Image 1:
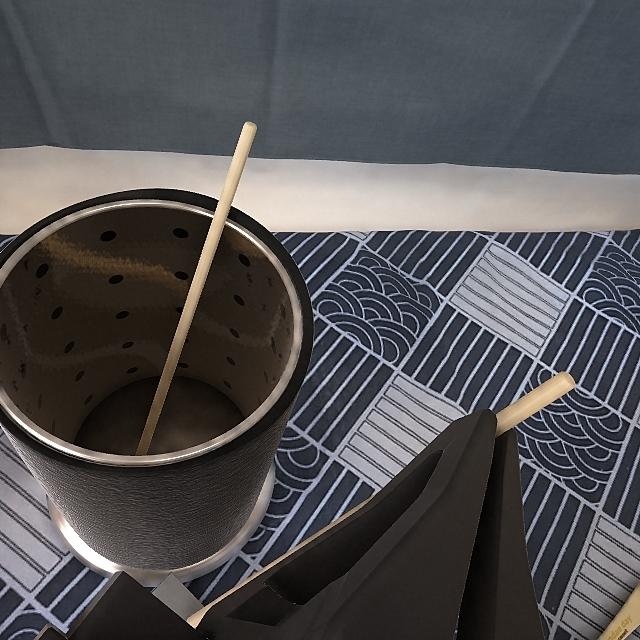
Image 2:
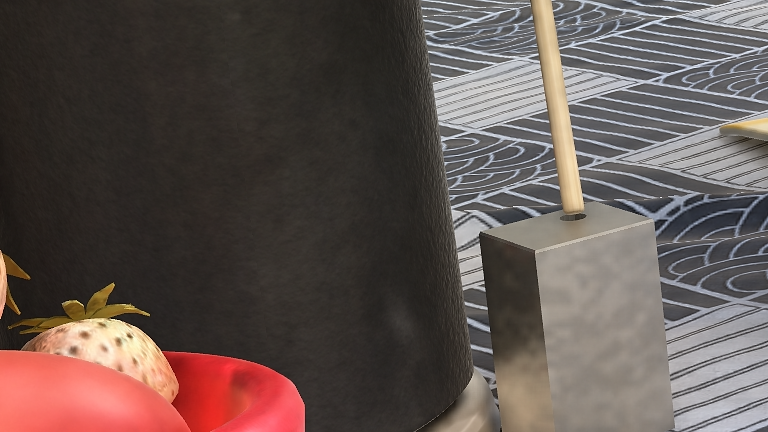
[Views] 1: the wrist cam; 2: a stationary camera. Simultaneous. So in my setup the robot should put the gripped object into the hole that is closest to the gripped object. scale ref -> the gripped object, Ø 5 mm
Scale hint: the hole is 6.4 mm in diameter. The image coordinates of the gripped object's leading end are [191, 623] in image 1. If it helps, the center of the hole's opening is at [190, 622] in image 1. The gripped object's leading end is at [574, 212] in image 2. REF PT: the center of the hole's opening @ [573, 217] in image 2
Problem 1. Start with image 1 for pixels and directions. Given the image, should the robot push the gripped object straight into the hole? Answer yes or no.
No. Tilt the gripped object's rear end 23° left and 11° down in the image, pivoting on its leading end. Then guide it straight in.
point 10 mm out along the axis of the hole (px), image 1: [190, 620]
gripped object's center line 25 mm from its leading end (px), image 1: [218, 605]
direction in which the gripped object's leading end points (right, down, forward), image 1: [-0.56, 0.59, 0.59]
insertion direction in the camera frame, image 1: [-0.19, 0.52, 0.83]
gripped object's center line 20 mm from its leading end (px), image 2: [561, 129]
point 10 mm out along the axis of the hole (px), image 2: [568, 175]
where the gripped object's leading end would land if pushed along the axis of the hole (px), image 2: [574, 216]
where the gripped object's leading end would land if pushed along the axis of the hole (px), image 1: [191, 623]
